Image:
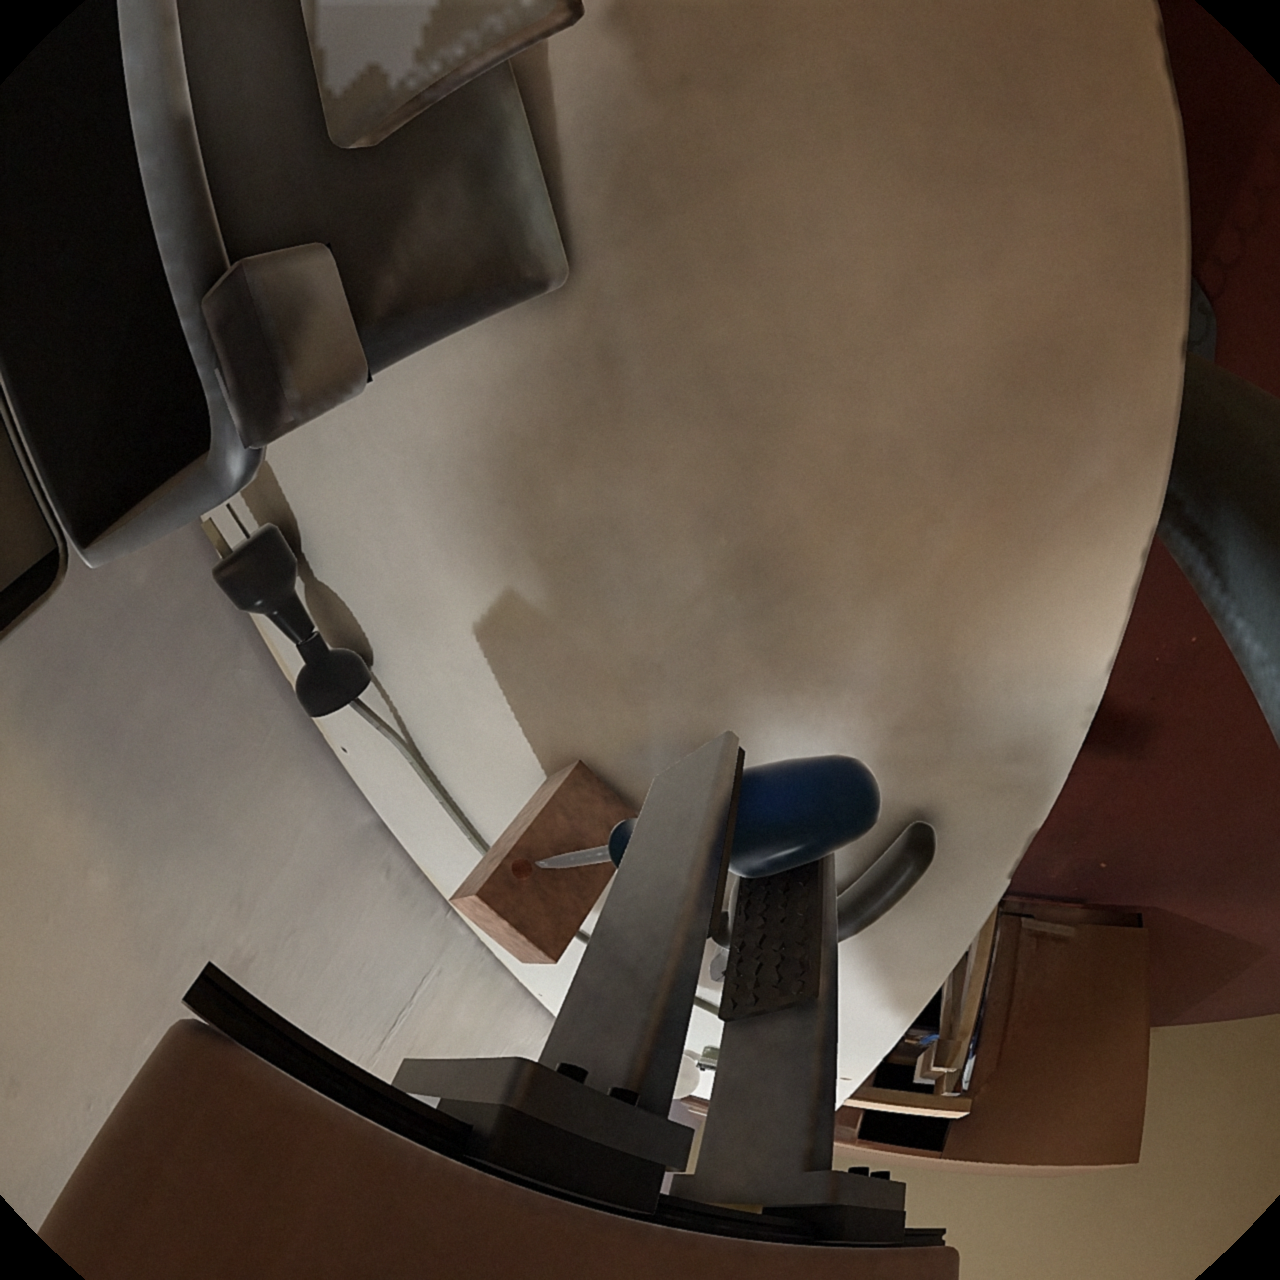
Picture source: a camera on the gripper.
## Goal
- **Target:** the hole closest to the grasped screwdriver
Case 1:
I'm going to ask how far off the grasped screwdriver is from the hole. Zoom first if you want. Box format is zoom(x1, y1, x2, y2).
zoom(490, 830, 590, 930)
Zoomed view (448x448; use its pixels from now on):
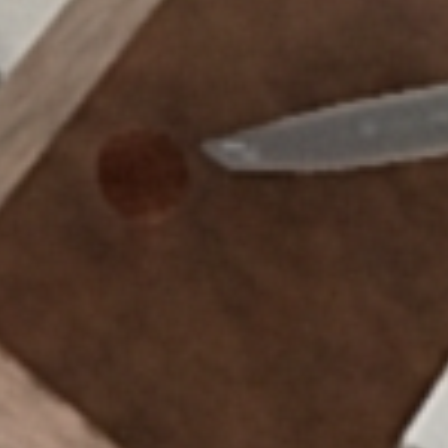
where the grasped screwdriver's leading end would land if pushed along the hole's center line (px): (213, 158)
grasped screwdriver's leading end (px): (218, 157)
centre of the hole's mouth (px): (143, 173)
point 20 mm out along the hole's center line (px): (250, 142)

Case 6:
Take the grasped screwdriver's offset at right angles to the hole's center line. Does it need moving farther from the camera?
No.

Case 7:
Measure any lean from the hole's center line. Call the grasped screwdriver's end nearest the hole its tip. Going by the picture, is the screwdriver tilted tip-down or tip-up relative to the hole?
tip-up

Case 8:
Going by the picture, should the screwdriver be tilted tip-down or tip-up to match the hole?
tip-down
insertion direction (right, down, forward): [-0.59, 0.44, 0.67]
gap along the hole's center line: 1.1 mm

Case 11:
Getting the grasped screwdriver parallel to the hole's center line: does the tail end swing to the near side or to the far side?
far side

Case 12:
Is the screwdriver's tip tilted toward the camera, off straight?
No.
